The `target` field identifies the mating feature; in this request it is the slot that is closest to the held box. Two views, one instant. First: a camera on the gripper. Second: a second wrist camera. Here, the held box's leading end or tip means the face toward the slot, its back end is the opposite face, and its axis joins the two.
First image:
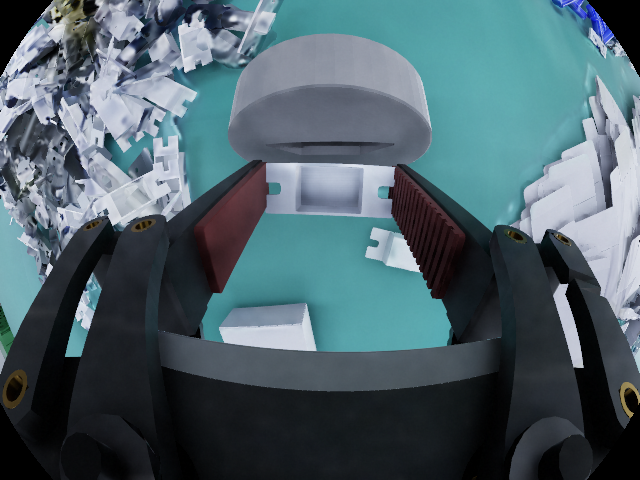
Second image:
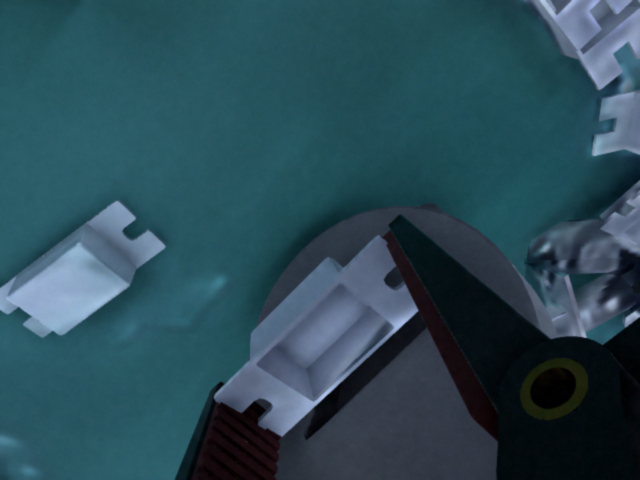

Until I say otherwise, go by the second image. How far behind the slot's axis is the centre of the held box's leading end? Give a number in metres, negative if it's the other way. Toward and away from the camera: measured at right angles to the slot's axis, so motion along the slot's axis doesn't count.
-0.0014
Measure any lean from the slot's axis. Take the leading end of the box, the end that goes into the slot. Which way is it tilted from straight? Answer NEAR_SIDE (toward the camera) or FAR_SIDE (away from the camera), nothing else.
NEAR_SIDE
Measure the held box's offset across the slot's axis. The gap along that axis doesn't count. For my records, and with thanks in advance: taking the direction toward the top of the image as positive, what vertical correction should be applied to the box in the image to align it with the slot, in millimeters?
+1.1 mm
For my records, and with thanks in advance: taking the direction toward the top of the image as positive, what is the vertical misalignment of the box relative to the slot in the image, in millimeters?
-1.1 mm
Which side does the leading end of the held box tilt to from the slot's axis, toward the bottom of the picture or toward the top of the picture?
Down
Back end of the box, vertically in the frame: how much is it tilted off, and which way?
15°, up
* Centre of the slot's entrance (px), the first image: (330, 148)
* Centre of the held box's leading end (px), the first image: (330, 162)
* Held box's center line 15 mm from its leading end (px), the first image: (329, 192)
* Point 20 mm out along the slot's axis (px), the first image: (329, 186)
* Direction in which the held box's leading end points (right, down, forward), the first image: [0.02, -0.93, -0.37]
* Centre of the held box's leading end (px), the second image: (351, 353)
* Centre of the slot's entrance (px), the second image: (363, 353)
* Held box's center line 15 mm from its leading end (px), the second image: (314, 324)
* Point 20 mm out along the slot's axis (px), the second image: (325, 339)
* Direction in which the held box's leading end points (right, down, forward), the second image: [0.70, 0.62, 0.36]
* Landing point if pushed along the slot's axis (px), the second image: (366, 358)
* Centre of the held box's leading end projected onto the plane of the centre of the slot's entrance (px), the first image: (330, 146)
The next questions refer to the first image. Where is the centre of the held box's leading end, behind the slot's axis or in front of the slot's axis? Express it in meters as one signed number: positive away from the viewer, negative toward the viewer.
-0.0018
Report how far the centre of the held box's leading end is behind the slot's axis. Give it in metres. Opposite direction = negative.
-0.0018
